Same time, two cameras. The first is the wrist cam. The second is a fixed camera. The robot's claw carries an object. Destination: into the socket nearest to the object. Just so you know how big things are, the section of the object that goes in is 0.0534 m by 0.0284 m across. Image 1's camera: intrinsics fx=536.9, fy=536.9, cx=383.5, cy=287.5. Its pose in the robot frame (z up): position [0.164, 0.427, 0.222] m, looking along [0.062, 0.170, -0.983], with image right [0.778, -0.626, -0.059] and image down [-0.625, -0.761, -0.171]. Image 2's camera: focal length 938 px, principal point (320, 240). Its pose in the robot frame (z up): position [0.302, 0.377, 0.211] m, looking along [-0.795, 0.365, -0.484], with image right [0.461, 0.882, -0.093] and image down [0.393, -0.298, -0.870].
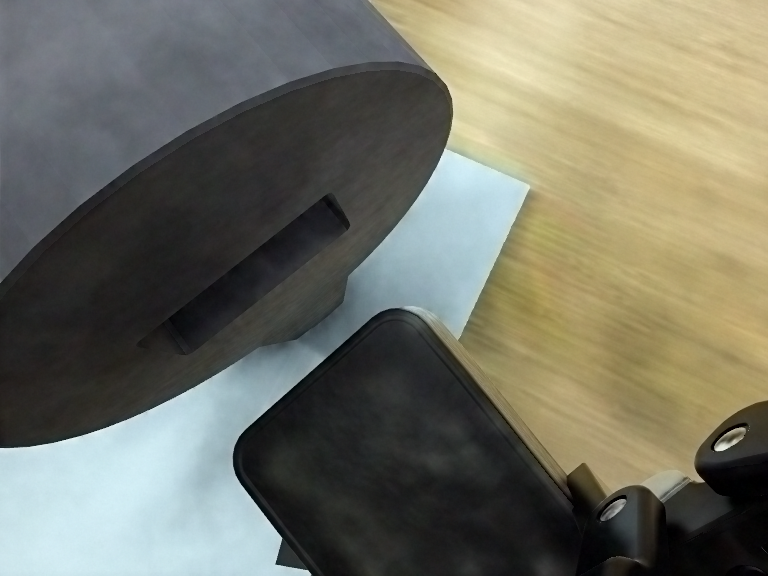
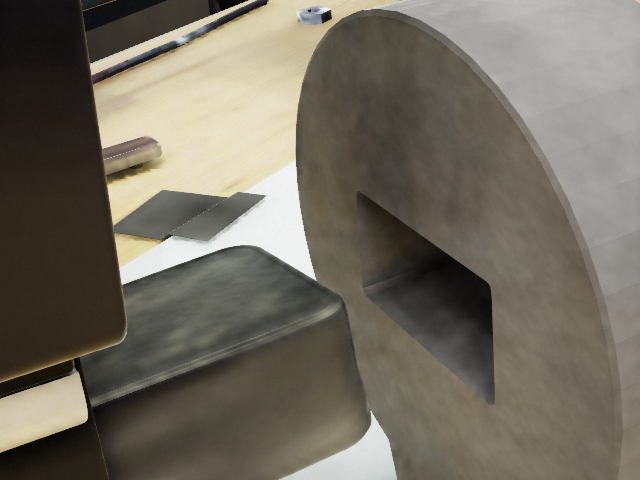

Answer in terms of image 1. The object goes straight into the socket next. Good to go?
Not yet. Roll the object 10° clockwise, as seen from its rear end. Shift the object 1.7 mm farther from the camera. Then push it straight in.
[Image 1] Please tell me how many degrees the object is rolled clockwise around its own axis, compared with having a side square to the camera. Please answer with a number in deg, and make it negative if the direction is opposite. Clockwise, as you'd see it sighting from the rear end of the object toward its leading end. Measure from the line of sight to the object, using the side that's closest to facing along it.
-16
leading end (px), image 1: (322, 365)
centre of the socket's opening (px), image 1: (254, 280)
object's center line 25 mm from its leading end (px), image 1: (392, 451)
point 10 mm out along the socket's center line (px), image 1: (278, 312)
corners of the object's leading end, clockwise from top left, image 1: (224, 440), (384, 298), (404, 302), (274, 416)
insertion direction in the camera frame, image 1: [-0.63, -0.76, 0.17]
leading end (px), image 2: (314, 325)
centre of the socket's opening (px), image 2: (419, 290)
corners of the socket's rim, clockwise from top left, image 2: (354, 187), (494, 287), (494, 409), (363, 293)
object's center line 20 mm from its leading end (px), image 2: (229, 360)
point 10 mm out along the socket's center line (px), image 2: (381, 305)
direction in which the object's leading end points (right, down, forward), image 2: [0.87, -0.32, 0.38]
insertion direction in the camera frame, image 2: [0.88, -0.30, 0.36]
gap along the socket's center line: 26.8 mm
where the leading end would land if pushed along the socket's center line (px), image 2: (420, 286)
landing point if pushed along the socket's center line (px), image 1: (254, 277)
